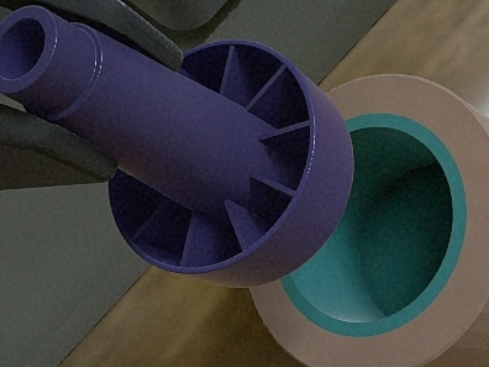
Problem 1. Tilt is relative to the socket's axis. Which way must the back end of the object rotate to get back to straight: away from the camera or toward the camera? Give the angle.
Away from the camera, 5°
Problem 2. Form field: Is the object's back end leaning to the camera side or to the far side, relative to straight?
The back end leans 5° to the camera side.
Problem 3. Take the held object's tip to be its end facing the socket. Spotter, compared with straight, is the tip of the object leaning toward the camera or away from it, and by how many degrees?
Away from the camera, 5°
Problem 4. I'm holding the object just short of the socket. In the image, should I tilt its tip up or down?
Up
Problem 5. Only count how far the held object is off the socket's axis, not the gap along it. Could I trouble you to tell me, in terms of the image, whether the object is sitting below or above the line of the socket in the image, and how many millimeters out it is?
Above, 1 mm
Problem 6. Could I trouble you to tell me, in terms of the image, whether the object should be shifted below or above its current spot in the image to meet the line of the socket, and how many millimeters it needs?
Below, 1 mm
